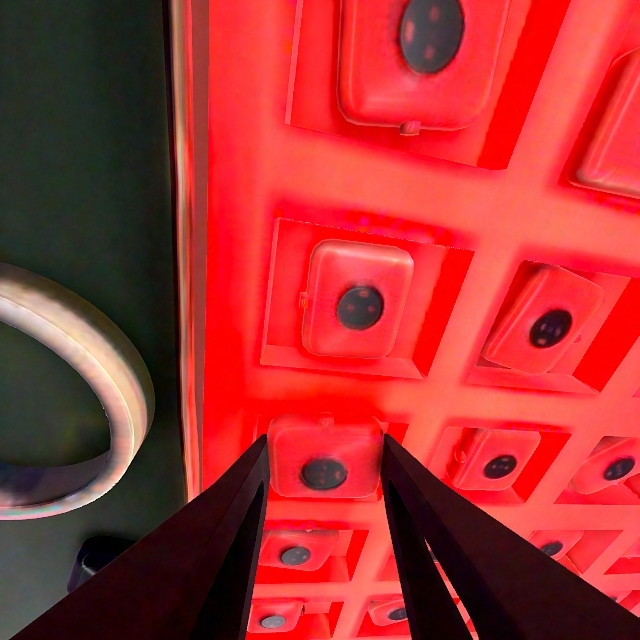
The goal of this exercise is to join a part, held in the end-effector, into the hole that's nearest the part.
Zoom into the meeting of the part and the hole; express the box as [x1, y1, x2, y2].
[150, 330, 450, 630]
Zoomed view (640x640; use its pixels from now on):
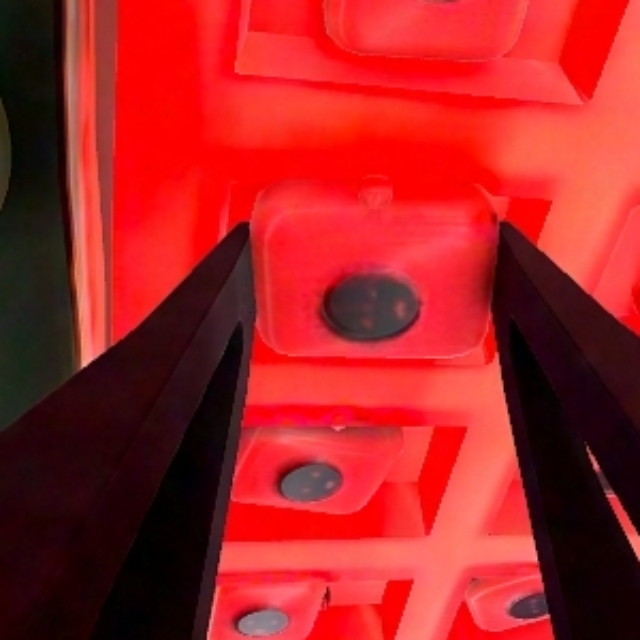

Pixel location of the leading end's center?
[373, 251]

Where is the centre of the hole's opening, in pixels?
[372, 283]

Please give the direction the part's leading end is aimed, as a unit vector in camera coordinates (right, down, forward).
[0.00, -0.37, 0.93]

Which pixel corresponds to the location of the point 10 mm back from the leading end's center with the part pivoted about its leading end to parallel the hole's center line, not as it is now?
[380, 301]

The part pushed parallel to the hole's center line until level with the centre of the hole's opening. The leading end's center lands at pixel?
[370, 229]

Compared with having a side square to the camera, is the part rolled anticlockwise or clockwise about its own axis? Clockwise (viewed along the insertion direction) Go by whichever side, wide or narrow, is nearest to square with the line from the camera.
Clockwise

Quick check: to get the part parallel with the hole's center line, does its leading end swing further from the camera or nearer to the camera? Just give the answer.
Nearer

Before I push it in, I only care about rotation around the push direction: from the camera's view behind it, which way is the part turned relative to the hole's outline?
Counterclockwise

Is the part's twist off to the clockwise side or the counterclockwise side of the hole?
counterclockwise

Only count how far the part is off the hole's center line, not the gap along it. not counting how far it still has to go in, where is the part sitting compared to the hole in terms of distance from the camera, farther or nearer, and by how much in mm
nearer, 14.1 mm

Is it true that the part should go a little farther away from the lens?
Yes

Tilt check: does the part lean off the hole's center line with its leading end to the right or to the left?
Right

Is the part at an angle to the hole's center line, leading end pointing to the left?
No
